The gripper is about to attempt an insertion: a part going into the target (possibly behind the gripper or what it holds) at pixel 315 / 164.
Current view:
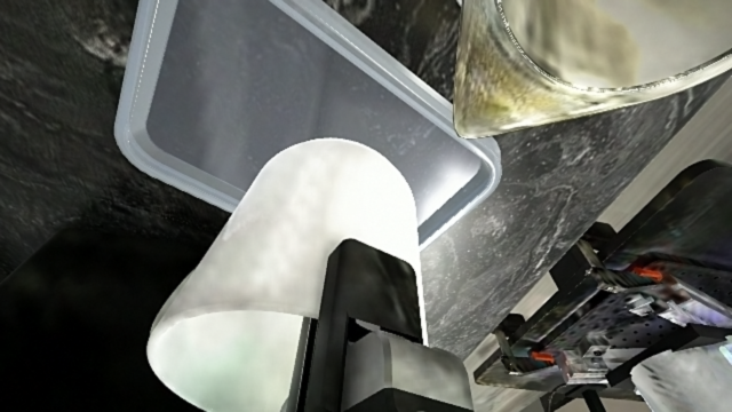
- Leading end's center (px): (337, 199)
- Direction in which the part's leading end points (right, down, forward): [0.07, -0.61, 0.79]
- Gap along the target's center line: 43.1 mm
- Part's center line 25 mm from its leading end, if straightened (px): (333, 234)
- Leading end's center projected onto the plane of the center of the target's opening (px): (342, 156)
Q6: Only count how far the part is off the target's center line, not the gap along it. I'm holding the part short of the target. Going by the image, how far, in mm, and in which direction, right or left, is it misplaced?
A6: 15.6 mm, right
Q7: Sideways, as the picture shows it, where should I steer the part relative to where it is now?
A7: Further left
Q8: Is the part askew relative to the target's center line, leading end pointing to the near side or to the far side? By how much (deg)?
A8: 1° to the far side
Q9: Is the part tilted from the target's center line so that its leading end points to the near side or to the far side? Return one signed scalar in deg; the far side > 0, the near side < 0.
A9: 1
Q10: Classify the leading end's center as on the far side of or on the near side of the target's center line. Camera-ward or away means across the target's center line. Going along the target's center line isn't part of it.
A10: Near side
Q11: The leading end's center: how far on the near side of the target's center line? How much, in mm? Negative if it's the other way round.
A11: 9.8
